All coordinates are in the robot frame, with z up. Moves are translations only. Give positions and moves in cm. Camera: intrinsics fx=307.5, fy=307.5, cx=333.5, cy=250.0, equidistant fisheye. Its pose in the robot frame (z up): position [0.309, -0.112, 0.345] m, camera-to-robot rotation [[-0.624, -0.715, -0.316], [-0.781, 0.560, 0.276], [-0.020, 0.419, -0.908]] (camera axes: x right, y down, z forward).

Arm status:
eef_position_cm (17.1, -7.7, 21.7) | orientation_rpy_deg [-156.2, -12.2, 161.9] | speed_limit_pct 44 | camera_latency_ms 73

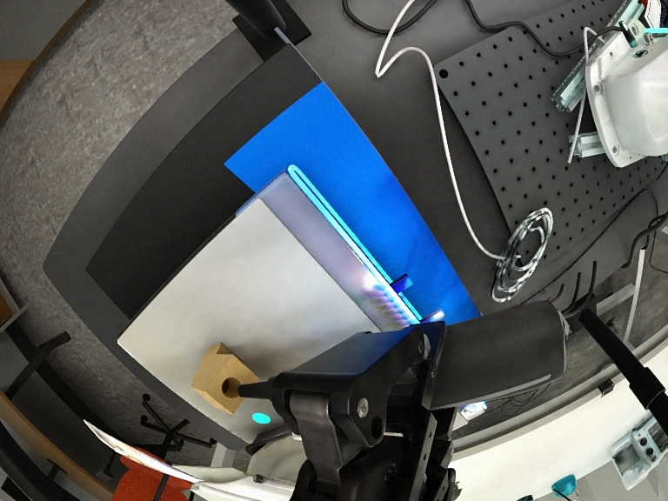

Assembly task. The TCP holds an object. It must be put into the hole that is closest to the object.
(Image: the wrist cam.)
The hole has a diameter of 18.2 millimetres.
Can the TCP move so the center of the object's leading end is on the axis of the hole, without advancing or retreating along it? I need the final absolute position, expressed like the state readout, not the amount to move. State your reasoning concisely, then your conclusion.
Now at (17.1, -7.7, 21.7)
Move by (-0.3, -0.1, -0.2)
x: 17.1 - 0.3 = 16.8
y: -7.7 - 0.1 = -7.8
z: 21.7 - 0.2 = 21.5
=> (16.8, -7.8, 21.5)
